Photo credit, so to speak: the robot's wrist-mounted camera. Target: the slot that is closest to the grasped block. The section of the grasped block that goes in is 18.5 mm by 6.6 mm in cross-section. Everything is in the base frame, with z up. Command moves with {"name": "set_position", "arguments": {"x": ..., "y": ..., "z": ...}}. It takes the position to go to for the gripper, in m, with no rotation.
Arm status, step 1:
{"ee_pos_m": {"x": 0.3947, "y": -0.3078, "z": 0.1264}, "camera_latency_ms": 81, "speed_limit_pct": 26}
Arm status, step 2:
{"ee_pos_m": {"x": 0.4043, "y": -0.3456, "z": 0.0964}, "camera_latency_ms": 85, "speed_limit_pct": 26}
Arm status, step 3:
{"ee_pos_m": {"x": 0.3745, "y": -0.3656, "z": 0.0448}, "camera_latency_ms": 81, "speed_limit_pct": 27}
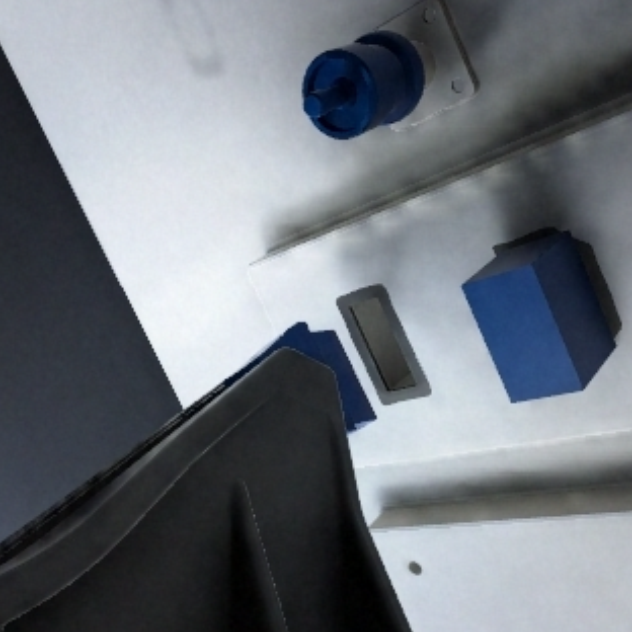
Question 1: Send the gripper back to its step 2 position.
{"name": "set_position", "arguments": {"x": 0.4043, "y": -0.3456, "z": 0.0964}}
